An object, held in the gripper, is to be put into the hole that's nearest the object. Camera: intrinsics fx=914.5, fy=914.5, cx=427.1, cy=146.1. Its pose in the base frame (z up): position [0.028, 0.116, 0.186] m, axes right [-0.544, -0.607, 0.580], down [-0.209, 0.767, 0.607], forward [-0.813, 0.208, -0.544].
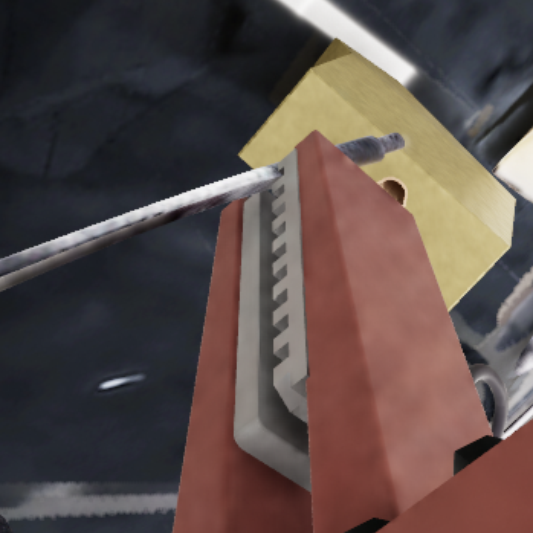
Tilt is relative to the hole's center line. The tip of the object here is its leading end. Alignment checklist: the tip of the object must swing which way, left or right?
left
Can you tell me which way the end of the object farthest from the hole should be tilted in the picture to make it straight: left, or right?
Right
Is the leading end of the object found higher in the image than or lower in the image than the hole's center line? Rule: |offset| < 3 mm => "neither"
higher
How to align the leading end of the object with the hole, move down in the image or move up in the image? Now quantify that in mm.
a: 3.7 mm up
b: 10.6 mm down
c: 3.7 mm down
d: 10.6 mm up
b
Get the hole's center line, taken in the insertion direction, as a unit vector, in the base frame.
[-0.82, 0.00, -0.57]
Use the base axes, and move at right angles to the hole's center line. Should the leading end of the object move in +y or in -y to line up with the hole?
+y
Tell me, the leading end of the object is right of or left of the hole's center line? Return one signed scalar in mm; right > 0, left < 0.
2.3
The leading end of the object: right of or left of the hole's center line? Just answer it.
right
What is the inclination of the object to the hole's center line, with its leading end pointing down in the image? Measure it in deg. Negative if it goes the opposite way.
1
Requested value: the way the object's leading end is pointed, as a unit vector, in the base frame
[-0.92, -0.14, -0.37]
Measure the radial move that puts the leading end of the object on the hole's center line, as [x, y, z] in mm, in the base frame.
[-2.7, 9.8, 3.9]
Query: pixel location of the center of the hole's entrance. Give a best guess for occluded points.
[390, 195]
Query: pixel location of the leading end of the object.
[398, 140]
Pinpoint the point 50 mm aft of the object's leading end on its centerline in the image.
[224, 199]
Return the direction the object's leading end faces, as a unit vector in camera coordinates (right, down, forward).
[0.37, -0.14, 0.92]
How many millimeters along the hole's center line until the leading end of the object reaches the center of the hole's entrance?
5.4 mm
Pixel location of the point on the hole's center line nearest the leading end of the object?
[385, 202]
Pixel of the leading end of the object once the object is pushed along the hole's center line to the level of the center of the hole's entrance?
[403, 135]
